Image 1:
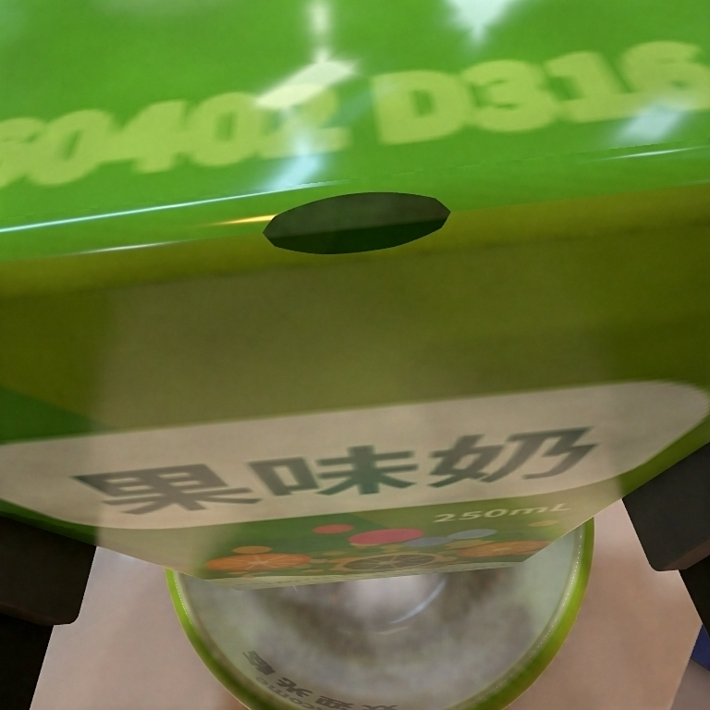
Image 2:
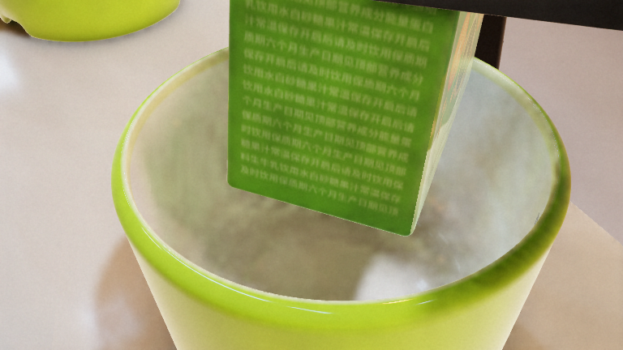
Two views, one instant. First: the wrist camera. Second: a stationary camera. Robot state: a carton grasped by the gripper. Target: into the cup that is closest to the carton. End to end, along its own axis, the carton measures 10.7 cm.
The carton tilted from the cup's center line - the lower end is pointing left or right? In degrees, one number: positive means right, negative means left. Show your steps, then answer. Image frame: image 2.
Lower end at (358, 129)
30 mm back along its center line: (373, 20)
If it were straight, that would be at (361, 19)
The difference has a component of 12.2 px right
At about 4.61 px/mm, that's 12.2 / 4.61 = 2.6 mm
Its rear end leans asin(2.6 / 30) = 5° that way, so its lower end points left
=> -5
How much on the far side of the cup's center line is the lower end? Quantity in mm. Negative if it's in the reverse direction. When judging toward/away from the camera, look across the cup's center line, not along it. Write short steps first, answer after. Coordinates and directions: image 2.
Image 2: lower end at (358, 129), cup at (339, 139)
Image 1: lower end at (368, 486), cup at (367, 475)
Let g be the gap along the axis, d the offset away from image 2's camera, and s the offset to the right in image 2
s ≈ 4.4 mm
In image 2 it looks 2.5 mm out along the axis: 0.79 g + 0.62 d - 0.01 s = 2.5
In image 1 it looks -0.5 mm across the axis (right is positive): 0.99 d + 0.13 s = -0.5
Solving: g = 4.1 mm, d = -1.1 mm
=> -1.1
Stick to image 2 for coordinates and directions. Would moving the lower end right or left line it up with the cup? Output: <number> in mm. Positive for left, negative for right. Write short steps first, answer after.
Lower end at (358, 129), cup at (339, 139)
Gap along the axis ≈ 4.1 mm
Pushed straight in, it lands at (357, 143)
Its miss has a component of 18.3 px right
Scale that way ≈ 4.11 px/mm
Offset = 18.3 / 4.11 = 4.5 mm
=> 4.5
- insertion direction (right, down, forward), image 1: [0.11, 0.58, 0.81]
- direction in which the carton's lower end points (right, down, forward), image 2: [-0.08, 0.76, 0.65]
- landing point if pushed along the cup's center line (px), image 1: (369, 492)
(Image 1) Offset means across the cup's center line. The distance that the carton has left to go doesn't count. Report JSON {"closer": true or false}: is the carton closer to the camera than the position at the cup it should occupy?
{"closer": true}
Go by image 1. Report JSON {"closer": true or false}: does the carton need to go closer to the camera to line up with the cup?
{"closer": false}
